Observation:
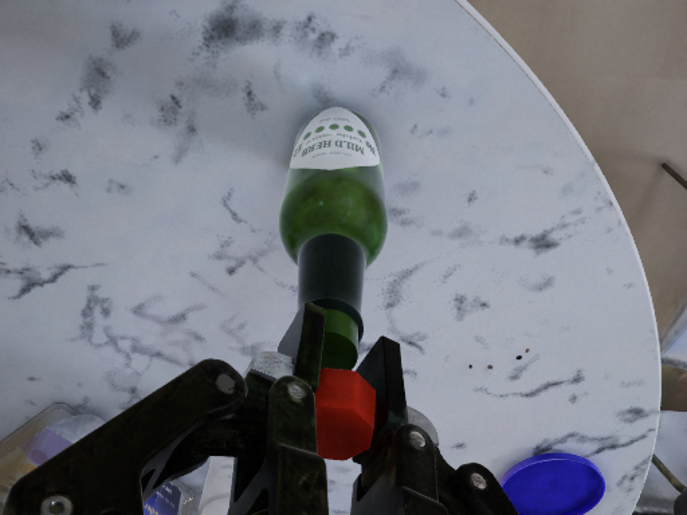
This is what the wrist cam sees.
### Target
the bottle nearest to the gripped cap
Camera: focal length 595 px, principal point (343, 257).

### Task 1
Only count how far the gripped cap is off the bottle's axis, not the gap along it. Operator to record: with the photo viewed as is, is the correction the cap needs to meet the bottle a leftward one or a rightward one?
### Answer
Leftward

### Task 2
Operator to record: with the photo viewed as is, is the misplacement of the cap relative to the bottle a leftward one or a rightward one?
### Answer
Rightward

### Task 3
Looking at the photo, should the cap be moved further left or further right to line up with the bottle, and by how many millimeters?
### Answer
Further left, 3.2 mm

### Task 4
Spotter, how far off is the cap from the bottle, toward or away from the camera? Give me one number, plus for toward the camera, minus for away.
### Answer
-1.9 mm
